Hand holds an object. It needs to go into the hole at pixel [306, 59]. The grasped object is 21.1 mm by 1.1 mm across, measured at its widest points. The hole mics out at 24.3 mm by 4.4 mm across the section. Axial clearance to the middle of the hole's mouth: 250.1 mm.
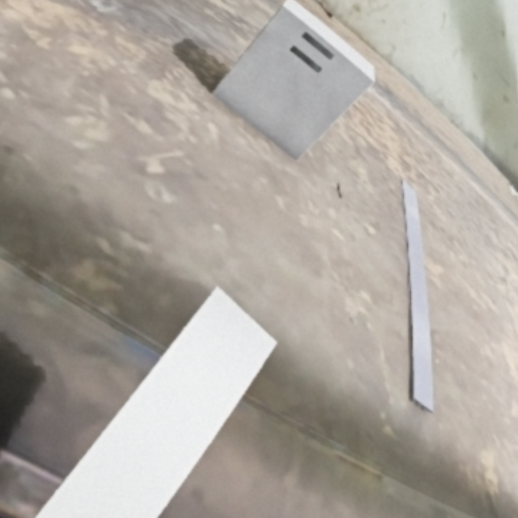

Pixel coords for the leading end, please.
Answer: (246, 315)

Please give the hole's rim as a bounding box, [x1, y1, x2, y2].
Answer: [289, 45, 322, 73]

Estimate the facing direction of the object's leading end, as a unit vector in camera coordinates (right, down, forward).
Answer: [0.54, -0.66, 0.53]

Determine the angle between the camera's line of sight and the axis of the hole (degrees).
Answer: 17°

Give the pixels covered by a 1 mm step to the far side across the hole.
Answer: 1.4

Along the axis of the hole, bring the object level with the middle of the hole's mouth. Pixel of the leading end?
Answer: (323, 47)

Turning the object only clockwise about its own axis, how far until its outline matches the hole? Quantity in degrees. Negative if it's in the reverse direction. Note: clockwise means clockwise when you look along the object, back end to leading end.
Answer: -1

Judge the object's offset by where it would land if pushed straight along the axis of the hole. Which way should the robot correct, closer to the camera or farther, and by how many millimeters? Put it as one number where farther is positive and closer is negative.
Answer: +11.5 mm

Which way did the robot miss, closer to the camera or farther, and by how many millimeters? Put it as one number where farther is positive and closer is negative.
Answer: -11.5 mm

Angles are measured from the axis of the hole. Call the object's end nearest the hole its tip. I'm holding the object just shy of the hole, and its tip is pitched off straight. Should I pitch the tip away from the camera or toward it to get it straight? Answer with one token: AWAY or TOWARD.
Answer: AWAY

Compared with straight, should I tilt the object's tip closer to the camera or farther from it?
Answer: Farther from the camera.
